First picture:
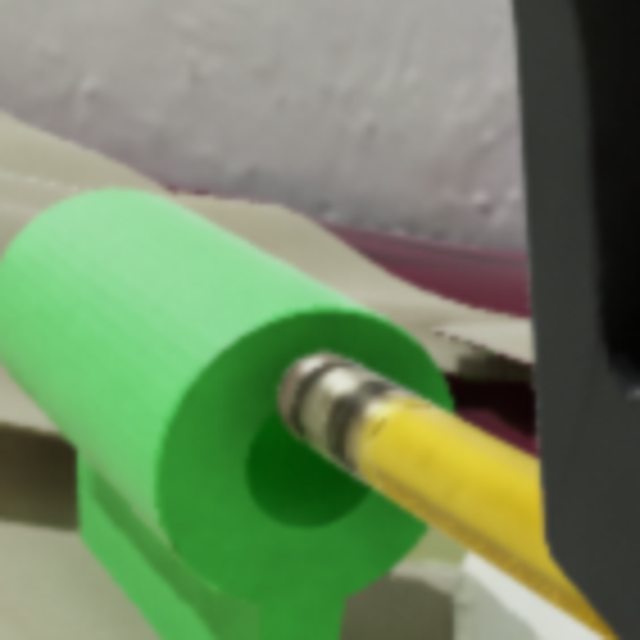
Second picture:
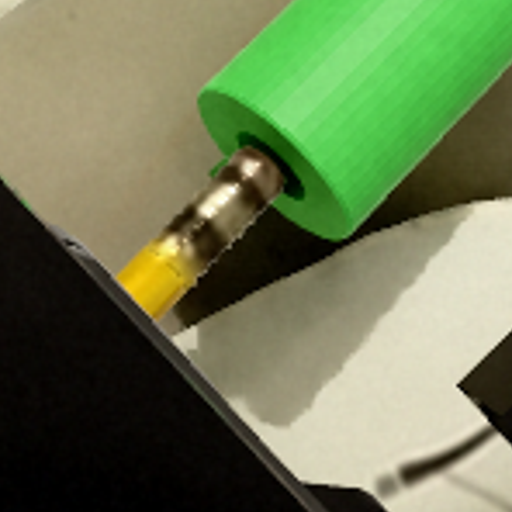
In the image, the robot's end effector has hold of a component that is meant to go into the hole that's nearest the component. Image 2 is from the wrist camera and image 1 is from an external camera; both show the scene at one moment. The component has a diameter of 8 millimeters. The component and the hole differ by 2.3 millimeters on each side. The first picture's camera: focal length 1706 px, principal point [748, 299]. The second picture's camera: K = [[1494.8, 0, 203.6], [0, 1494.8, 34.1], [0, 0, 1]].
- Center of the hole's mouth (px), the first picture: [315, 461]
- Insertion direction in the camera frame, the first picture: [-0.57, -0.21, 0.79]
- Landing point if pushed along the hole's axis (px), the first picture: [305, 387]
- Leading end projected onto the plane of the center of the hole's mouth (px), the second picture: [278, 152]
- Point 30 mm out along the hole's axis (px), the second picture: [113, 324]
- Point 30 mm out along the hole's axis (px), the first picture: [465, 577]
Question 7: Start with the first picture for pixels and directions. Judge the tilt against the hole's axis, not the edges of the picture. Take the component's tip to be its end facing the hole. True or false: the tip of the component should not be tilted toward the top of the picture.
False
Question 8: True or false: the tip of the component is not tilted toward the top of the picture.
True
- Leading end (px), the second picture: [264, 166]
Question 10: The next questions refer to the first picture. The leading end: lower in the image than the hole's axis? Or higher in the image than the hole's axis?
Higher
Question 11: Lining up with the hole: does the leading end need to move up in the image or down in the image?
Down
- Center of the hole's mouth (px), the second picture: [270, 166]
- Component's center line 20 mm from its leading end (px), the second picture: [159, 275]
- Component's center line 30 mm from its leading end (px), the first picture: [477, 490]
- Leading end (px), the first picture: [317, 395]
